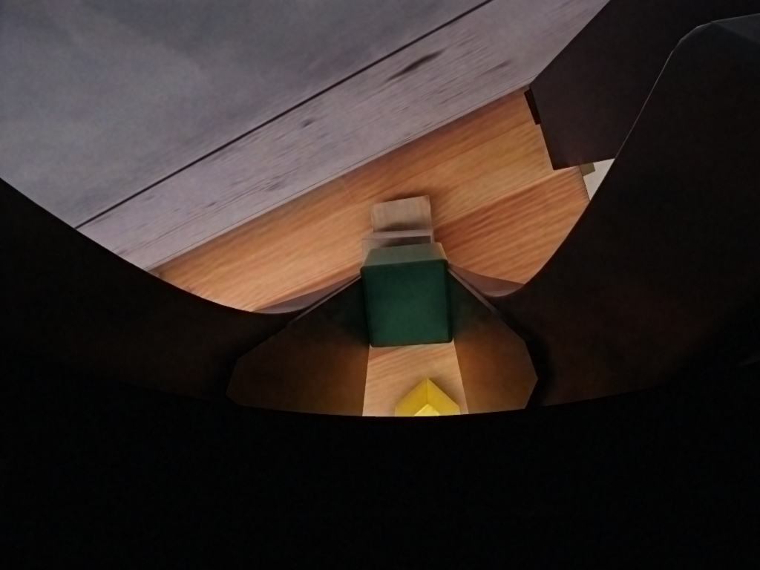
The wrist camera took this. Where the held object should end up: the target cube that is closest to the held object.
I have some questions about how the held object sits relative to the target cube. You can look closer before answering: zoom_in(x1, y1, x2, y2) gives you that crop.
zoom_in(330, 200, 490, 360)
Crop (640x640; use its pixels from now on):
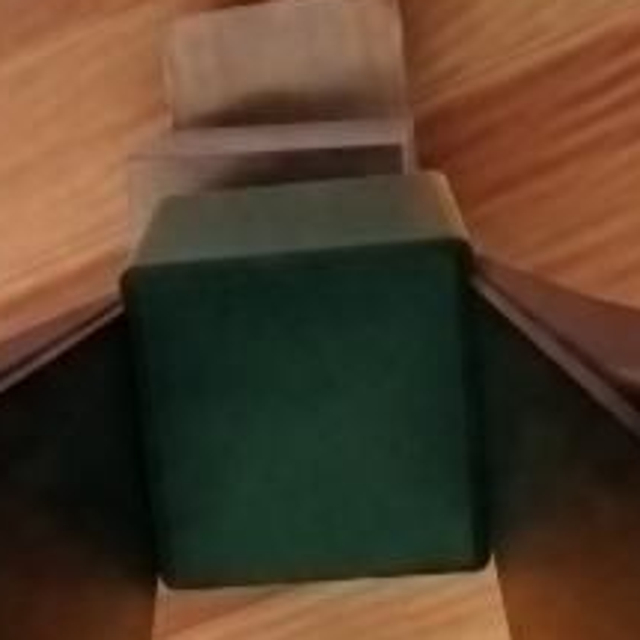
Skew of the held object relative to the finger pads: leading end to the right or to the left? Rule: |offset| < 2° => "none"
none
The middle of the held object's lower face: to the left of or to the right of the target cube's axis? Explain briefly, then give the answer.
Leading end at [312, 322], target cube at [269, 294]
Gap along the axis ≈ 3.9 mm
Pushed straight on, it lands at [313, 314]
Its miss has a component of 44.8 px to the right
Scale that way ≈ 9.69 px/mm
Offset = 44.8 / 9.69 = 4.6 mm
Answer: right
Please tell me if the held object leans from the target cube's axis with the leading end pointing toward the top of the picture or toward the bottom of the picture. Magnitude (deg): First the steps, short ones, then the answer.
Leading end at [312, 322]
20 mm back along its center line: [310, 393]
If it were straight, that would be at [303, 374]
The difference has a component of 18.8 px toward the bottom of the picture
At about 10.99 px/mm, that's 18.8 / 10.99 = 1.7 mm
Its back end leans asin(1.7 / 20) = 5° that way, so its leading end points toward the top of the picture
Answer: up, 5°
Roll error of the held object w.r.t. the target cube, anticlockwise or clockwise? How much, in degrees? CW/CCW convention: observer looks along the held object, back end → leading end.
anticlockwise, 2°
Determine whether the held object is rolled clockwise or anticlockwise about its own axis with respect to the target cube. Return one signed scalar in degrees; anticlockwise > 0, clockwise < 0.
+2
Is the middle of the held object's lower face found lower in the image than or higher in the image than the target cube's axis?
lower
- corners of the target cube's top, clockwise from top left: [121, 157], [403, 141], [413, 428], [143, 436]
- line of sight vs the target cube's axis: 13°
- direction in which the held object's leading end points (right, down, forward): [0.08, -0.32, 0.94]
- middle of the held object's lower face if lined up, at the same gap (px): [266, 302]
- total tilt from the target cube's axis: 5°
